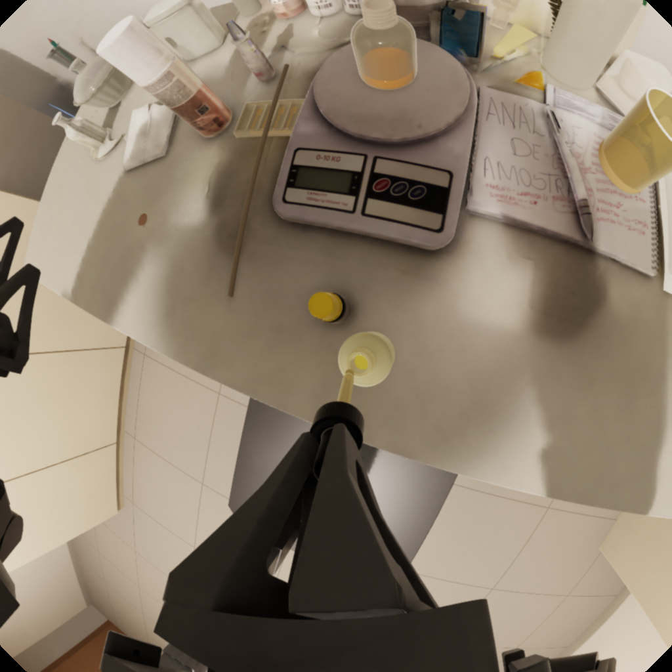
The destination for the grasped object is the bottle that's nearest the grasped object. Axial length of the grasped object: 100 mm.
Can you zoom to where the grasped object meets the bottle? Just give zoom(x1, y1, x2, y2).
zoom(300, 300, 400, 400)
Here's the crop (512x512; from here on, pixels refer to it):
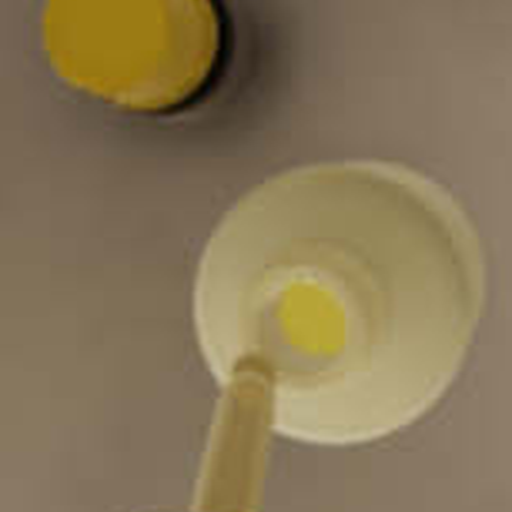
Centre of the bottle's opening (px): (301, 327)
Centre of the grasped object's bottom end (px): (254, 366)
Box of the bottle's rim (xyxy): [257, 282, 345, 371]
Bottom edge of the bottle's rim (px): (301, 371)
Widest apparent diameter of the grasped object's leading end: 45 px
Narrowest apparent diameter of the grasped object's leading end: 41 px
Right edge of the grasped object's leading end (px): (277, 366)
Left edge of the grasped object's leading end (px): (232, 367)
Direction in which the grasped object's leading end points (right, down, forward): [0.12, -0.28, 0.95]
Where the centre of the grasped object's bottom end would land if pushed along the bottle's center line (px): (258, 363)
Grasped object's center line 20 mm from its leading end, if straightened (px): (221, 391)
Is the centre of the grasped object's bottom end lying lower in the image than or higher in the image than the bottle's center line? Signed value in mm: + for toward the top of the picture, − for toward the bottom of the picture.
-4.8
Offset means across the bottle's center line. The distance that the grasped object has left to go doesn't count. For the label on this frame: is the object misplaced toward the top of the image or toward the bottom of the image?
Bottom
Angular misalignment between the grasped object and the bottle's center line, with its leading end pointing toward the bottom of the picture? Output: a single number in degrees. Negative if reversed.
-15
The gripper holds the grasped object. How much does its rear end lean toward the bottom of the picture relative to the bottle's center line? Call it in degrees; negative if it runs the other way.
15
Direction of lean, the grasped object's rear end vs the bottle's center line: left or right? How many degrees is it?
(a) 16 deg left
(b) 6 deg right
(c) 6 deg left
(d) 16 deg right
b
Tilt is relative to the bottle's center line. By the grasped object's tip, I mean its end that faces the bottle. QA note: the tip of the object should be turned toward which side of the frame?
Right
